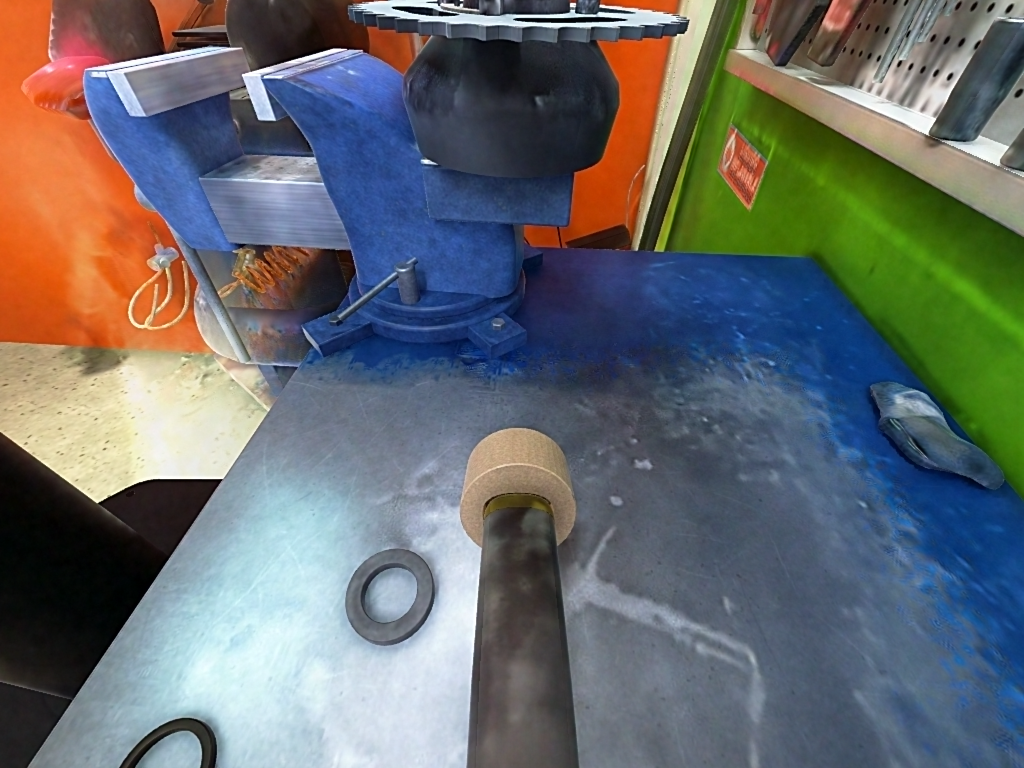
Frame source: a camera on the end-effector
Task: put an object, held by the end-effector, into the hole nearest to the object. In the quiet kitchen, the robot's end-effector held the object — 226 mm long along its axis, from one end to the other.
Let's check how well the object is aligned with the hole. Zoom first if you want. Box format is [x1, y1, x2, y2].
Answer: [360, 438, 690, 768]
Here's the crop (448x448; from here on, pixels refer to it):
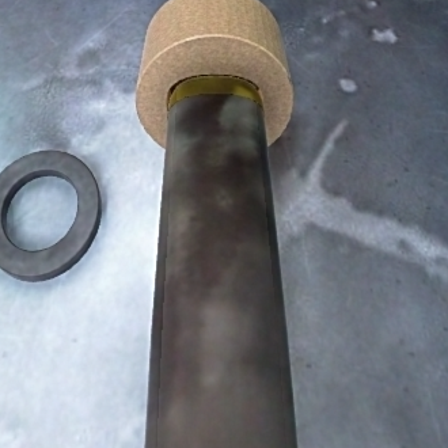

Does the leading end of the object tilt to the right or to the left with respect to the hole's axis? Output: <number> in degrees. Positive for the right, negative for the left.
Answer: 0

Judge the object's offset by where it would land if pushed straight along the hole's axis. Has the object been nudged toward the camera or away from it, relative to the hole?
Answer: Toward it

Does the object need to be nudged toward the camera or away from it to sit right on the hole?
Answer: Away from it

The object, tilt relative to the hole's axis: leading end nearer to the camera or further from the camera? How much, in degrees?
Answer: 0°
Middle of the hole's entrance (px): [214, 103]
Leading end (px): [215, 97]
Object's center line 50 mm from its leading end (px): [218, 231]
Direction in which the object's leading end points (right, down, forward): [0.00, -0.38, 0.93]
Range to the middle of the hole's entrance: 19.6 cm
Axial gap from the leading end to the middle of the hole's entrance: 0.4 mm
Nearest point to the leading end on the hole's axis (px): [214, 104]
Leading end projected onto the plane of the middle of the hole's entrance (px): [215, 97]
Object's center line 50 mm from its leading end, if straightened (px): [218, 230]
